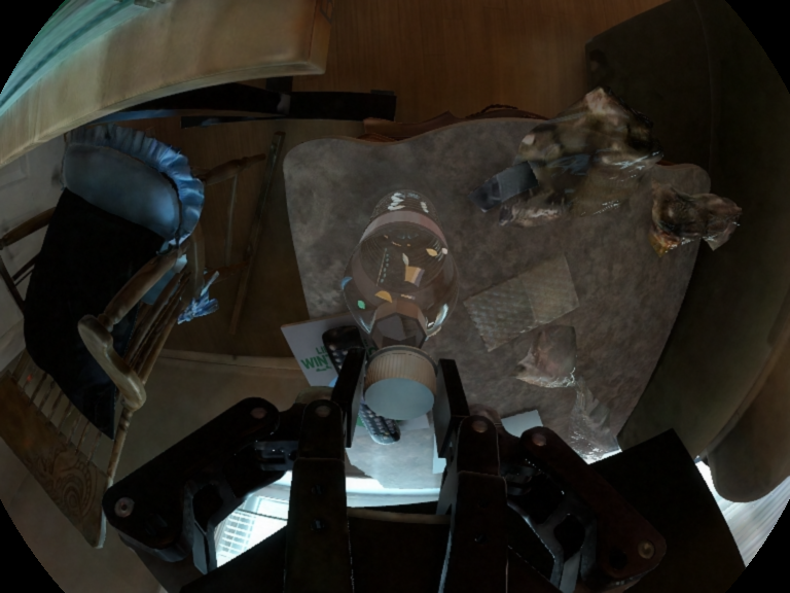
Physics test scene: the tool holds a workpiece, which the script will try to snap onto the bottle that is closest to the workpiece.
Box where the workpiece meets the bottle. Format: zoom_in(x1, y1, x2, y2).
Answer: zoom_in(310, 270, 470, 430)
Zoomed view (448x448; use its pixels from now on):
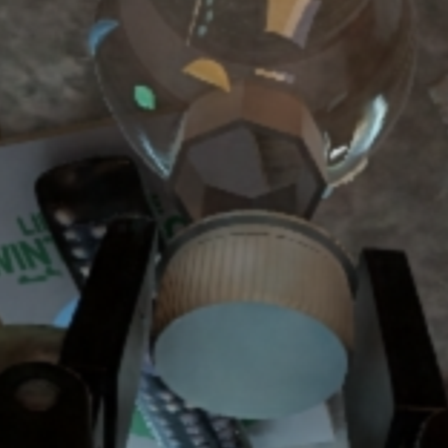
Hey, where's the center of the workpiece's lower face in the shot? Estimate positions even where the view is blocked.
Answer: [256, 284]
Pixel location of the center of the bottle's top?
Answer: [245, 188]
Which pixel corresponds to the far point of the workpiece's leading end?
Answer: [251, 347]
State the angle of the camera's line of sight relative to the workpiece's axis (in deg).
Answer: 47 degrees
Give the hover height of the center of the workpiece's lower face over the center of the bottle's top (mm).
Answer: 8 mm
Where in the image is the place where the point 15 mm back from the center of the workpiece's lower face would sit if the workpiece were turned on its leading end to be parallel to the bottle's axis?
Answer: [252, 357]
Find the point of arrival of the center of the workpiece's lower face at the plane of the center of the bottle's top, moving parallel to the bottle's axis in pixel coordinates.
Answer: [257, 249]
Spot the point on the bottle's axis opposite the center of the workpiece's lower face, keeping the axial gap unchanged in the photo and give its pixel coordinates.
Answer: [243, 222]
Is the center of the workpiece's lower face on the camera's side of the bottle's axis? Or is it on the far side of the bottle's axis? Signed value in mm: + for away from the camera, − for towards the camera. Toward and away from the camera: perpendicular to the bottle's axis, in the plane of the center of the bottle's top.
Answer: +12
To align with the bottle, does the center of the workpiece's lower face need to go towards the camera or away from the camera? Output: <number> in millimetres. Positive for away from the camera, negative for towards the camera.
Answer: -12
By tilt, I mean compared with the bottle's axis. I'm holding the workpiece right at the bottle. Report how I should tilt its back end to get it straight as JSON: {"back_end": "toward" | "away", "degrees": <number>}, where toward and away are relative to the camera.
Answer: {"back_end": "toward", "degrees": 4}
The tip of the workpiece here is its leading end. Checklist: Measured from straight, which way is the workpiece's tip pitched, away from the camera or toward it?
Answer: The tip is pitched 4° toward the camera.
